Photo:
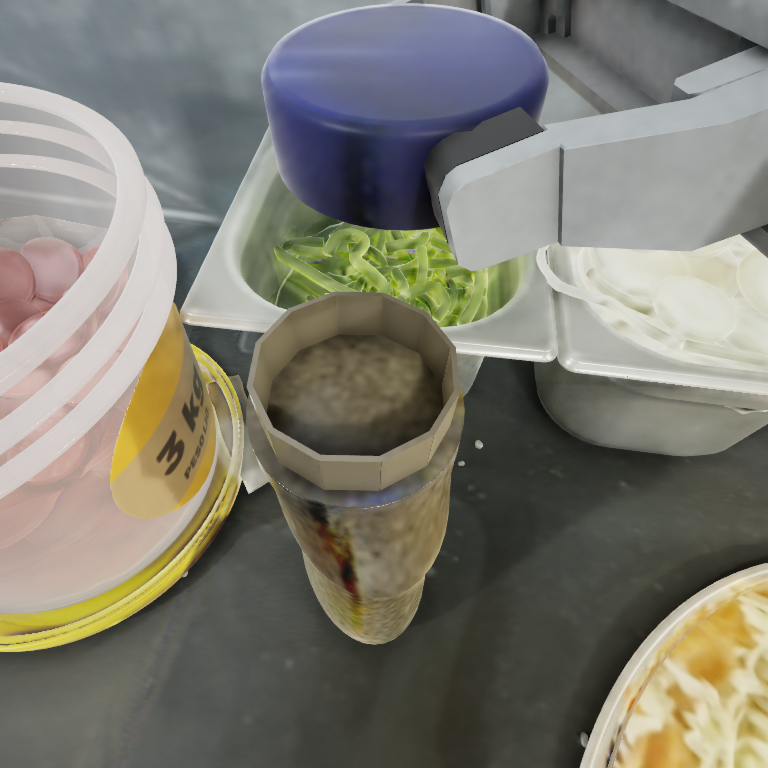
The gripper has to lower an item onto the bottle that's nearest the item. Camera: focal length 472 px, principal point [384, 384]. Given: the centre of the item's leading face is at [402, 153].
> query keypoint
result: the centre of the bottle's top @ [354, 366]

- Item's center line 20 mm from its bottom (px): [404, 54]
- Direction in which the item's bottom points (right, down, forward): [0.02, 0.56, 0.83]
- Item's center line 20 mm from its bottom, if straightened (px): [408, 54]
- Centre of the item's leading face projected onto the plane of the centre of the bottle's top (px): [395, 258]

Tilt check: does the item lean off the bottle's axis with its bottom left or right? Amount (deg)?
Right, 3 degrees

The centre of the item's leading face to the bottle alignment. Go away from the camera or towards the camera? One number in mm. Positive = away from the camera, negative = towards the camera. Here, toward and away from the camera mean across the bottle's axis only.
-38

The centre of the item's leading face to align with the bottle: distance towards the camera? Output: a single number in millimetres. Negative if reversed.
38
